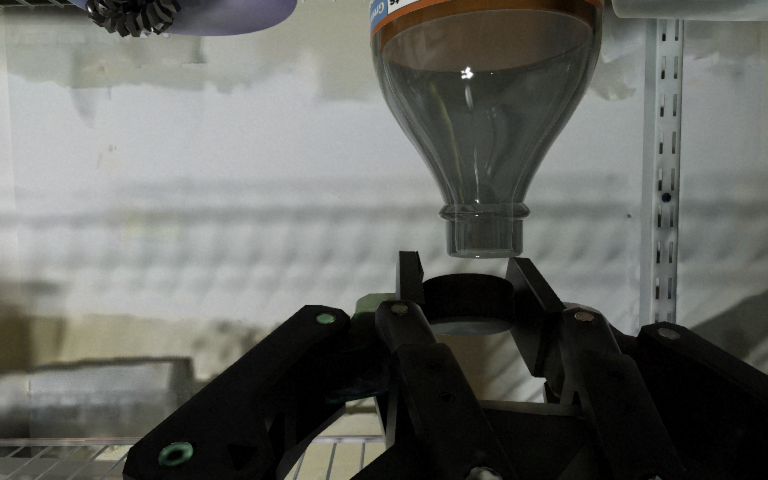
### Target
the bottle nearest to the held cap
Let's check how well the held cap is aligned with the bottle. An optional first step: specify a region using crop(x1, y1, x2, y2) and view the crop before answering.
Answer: crop(350, 190, 530, 370)
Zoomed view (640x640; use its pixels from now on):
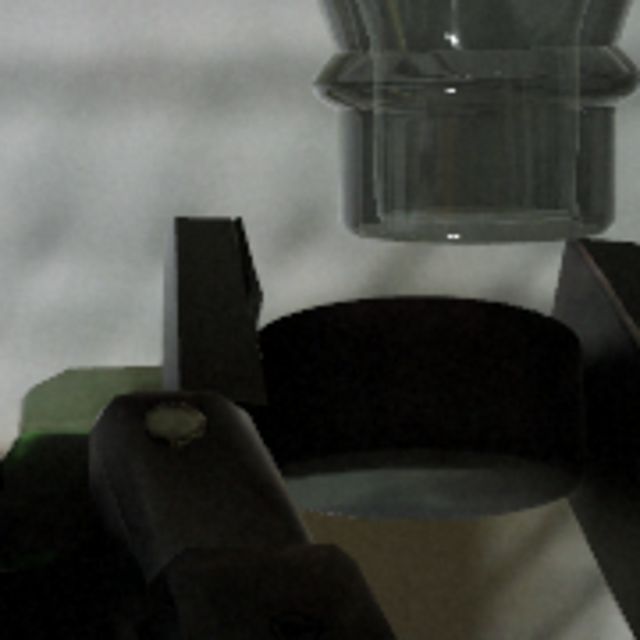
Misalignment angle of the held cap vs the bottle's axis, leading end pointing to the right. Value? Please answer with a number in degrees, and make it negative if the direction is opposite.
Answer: -2
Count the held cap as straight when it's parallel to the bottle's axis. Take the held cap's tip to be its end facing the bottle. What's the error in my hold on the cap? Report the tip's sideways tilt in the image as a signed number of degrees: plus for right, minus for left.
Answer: -2°
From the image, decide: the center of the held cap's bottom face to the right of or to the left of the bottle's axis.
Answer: Left
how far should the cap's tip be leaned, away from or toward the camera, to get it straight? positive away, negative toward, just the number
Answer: -27°
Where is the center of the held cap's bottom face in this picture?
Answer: [411, 349]
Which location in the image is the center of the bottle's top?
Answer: [474, 231]
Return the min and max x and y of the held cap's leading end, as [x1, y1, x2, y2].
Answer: [245, 294, 580, 395]
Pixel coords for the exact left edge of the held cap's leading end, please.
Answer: [246, 351]
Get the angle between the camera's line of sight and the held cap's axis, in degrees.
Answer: 72
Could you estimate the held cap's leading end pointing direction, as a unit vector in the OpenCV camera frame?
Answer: [0.04, -0.92, 0.39]
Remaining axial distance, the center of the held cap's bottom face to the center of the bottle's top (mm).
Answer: 10.7 mm
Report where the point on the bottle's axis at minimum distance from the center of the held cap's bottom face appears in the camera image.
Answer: [473, 349]
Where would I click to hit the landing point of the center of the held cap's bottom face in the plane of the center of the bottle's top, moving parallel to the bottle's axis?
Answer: [411, 232]
